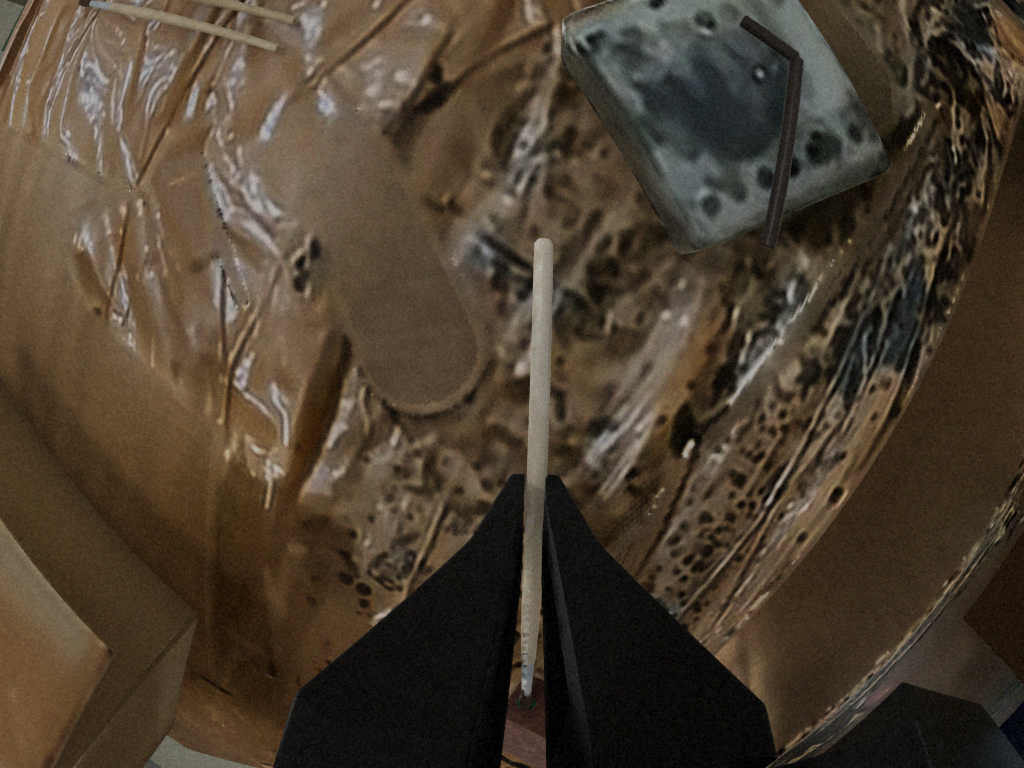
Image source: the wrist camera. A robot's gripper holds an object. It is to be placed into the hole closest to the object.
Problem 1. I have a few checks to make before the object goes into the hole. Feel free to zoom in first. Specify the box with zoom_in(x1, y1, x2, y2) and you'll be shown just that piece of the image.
zoom_in(470, 660, 570, 760)
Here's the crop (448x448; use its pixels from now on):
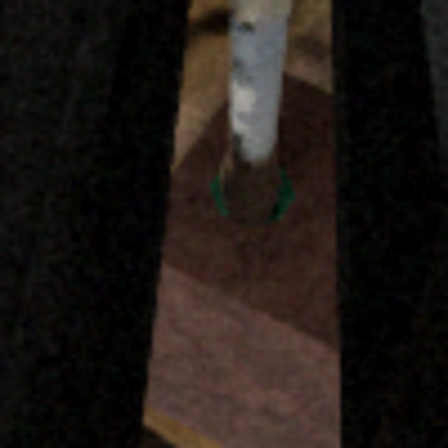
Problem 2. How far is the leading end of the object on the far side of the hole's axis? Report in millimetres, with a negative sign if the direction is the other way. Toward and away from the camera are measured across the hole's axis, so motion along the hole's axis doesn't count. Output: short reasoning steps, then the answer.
Leading end at (248, 210), hole at (253, 190)
Gap along the axis ≈ 1.5 mm
Pushed straight in, it lands at (247, 215)
Its miss has a component of 25.3 px toward the camera
Scale that way ≈ 8.86 px/mm
Offset = 25.3 / 8.86 = 2.9 mm
So: -2.9
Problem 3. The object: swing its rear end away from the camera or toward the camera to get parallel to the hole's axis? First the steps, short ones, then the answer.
If it were straight, the object would be seen about 25° from end-on
It's seen about 23° from end-on
Its rear end leans 25 - 23 = 2° toward the camera, so its leading end points away from the camera
So: away
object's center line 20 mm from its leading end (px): (253, 127)
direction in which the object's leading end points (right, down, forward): [0.00, 0.88, 0.47]
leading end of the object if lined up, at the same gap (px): (253, 184)
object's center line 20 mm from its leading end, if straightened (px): (257, 121)
